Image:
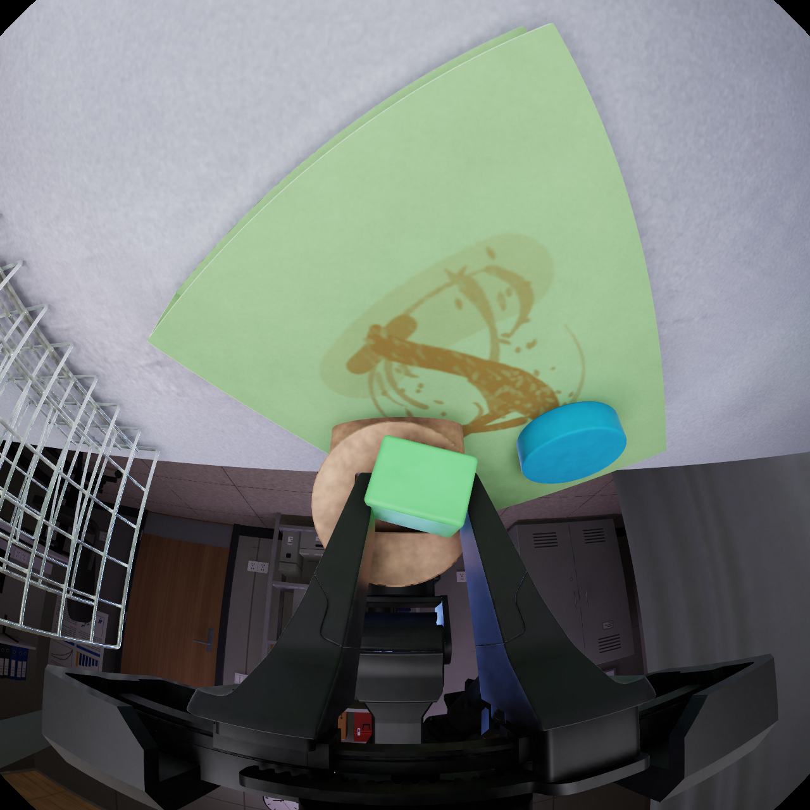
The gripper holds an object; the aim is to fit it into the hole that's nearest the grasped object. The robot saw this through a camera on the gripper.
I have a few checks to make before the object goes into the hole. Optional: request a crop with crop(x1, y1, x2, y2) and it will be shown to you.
crop(260, 370, 510, 620)
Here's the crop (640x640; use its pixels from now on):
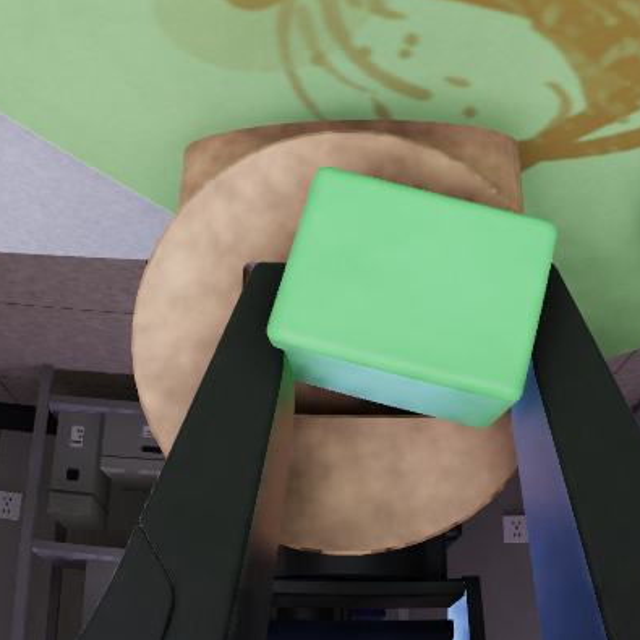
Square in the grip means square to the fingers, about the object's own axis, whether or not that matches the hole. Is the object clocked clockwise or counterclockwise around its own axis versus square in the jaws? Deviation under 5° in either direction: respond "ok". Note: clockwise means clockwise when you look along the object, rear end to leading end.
Clockwise
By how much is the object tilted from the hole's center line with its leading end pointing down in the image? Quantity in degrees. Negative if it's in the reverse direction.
8
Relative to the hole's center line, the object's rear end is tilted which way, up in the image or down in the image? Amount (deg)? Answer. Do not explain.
Up, 8°
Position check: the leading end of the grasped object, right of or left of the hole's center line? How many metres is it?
Right, 0.008 m
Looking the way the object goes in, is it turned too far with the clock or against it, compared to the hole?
With it
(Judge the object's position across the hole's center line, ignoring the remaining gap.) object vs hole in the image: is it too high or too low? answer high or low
high
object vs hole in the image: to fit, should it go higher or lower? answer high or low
low
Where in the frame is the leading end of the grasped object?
(405, 332)
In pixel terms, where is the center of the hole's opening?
(345, 340)
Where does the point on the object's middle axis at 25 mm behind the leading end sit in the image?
(415, 283)
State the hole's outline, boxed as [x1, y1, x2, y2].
[239, 261, 451, 417]
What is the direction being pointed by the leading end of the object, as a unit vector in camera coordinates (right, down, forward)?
[-0.01, 0.44, 0.90]
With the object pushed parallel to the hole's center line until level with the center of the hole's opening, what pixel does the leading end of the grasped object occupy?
(404, 333)
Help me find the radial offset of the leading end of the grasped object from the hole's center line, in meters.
0.008 m
